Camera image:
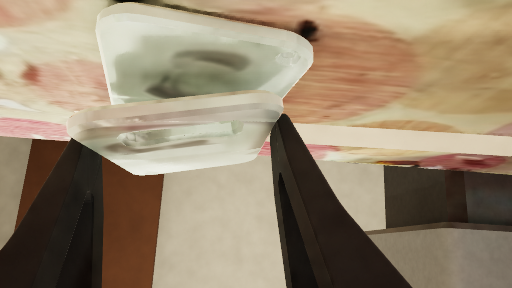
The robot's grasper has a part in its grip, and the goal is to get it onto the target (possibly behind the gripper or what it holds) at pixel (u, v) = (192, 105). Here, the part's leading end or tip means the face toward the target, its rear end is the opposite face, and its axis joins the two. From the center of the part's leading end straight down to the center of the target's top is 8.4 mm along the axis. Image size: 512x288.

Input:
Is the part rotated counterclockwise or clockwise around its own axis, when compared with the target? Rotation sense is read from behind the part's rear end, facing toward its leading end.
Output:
Counterclockwise
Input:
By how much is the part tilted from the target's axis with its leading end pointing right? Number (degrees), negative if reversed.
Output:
-12
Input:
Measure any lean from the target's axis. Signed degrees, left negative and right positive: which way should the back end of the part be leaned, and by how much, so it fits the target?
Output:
-12°
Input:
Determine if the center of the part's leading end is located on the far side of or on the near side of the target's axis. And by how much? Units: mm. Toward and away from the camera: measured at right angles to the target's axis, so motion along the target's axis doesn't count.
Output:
Far side, 6.2 mm
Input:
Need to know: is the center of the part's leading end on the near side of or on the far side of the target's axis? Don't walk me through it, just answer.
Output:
Far side
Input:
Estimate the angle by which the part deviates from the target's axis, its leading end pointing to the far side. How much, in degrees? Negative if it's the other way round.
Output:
-3
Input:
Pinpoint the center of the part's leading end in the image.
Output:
[188, 137]
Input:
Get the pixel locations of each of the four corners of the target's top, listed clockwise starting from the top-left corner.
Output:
[84, 15], [325, 56], [242, 147], [116, 133]
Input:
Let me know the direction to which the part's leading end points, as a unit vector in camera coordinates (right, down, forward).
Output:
[-0.14, -0.97, 0.18]
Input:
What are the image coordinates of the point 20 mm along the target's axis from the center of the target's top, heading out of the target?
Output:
[186, 170]
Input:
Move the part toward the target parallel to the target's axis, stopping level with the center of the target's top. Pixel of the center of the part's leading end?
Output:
[190, 112]
